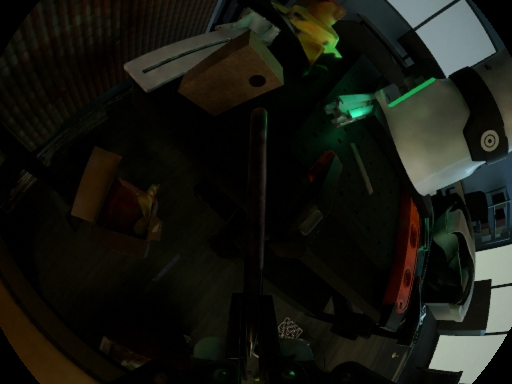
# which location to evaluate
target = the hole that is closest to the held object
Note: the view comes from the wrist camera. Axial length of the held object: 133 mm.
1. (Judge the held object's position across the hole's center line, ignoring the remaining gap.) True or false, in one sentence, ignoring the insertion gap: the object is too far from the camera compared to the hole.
True, it is too far from the camera.
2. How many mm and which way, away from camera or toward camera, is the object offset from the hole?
3 mm away from the camera.
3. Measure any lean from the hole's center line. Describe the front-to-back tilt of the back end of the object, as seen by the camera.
Leaning away from the camera
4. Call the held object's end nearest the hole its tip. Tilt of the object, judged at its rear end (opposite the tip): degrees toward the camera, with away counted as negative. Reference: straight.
-6°
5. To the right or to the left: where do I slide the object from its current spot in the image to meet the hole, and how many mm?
To the left, 2 mm
